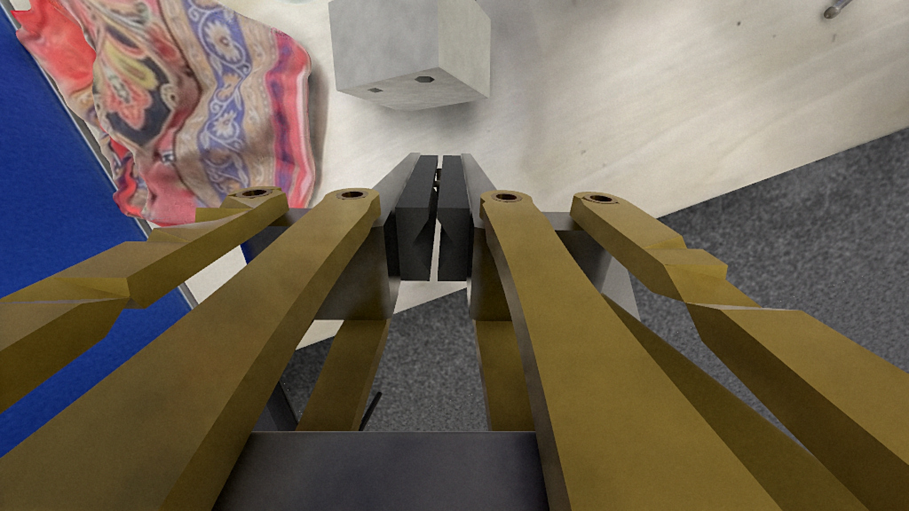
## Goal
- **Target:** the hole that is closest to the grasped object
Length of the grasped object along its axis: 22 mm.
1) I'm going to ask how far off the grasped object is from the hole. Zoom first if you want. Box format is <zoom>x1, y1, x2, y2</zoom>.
<zoom>350, 50, 500, 200</zoom>
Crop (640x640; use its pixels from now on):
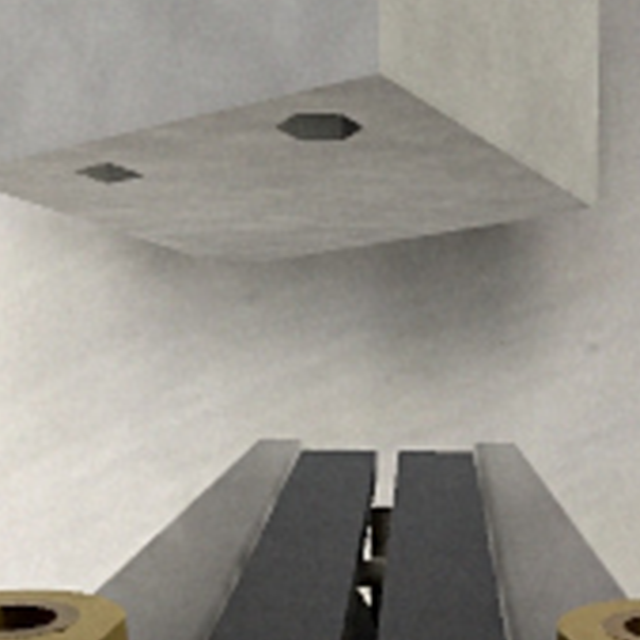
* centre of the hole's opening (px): (319,127)
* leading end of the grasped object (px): (385,506)
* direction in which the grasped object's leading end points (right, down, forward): [0.00, -0.98, -0.19]
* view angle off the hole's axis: 73°
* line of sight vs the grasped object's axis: 84°
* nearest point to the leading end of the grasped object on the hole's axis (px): (331,506)
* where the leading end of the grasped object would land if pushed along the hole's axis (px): (377,135)

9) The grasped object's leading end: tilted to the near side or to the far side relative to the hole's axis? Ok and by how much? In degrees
2° to the far side

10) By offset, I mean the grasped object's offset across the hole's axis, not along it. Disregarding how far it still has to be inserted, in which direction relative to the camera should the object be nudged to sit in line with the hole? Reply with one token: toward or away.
toward

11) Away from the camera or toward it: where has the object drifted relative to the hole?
Away from it
